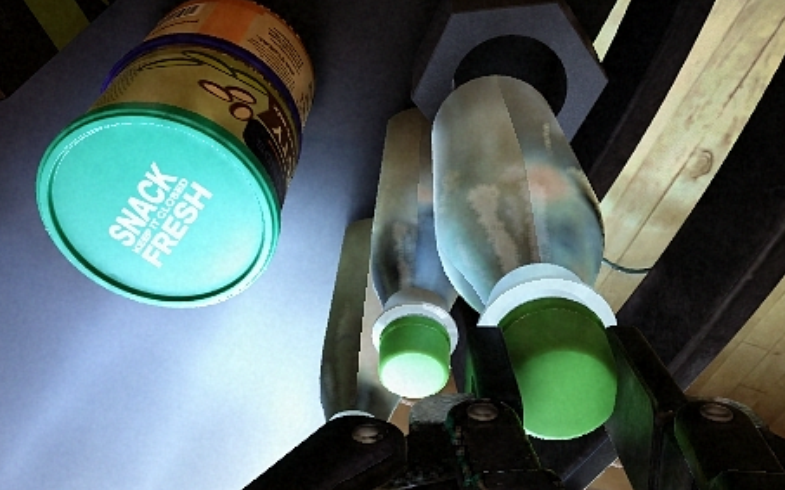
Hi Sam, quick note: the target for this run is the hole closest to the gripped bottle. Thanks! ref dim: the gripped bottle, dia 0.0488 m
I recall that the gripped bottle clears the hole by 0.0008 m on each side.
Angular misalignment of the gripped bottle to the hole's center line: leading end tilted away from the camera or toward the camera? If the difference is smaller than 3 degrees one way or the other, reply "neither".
Away

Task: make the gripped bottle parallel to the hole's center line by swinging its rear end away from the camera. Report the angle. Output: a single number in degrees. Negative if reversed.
9

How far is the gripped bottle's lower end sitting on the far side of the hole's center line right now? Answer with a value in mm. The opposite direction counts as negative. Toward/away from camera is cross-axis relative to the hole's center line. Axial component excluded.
0.4

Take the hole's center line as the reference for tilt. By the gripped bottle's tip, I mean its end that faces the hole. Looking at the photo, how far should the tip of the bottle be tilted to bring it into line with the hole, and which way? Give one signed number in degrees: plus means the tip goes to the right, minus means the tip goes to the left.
3°

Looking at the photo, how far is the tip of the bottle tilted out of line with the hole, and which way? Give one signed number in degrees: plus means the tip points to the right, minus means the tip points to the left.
-3°

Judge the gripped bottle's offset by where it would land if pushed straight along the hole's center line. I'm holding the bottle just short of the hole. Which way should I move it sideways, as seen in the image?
Right.
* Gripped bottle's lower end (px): [493, 135]
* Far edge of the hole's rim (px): [516, 140]
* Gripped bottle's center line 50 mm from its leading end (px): [506, 183]
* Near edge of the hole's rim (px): [501, 35]
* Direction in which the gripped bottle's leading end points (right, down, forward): [0.02, -0.41, 0.91]
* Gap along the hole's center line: 38.3 mm
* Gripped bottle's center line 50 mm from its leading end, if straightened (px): [502, 205]
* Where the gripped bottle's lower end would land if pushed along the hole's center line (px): [488, 94]
